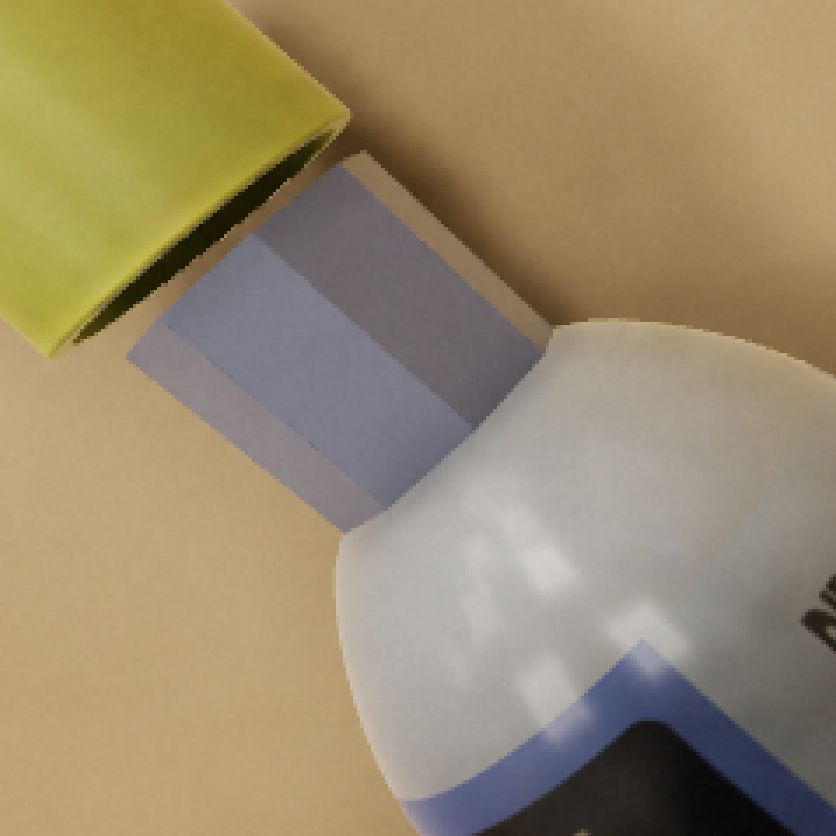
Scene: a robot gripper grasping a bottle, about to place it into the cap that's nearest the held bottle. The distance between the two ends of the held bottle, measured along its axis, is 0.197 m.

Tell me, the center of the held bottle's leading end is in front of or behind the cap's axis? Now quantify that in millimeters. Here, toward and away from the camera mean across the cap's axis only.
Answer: Hard to tell from this view: probably between 12.0 mm in front and 6.0 mm behind. I'd look again from closer, or from another side.

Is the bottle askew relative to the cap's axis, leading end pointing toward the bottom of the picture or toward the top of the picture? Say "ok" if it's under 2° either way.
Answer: ok

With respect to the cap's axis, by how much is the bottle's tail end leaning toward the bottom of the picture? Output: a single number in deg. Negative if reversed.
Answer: -1

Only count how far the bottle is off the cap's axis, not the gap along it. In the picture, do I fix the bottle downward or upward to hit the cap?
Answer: Fix it downward in the picture.

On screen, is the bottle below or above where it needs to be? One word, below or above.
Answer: above
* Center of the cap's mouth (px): [209, 234]
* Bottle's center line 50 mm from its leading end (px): [638, 591]
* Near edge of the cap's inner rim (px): [198, 225]
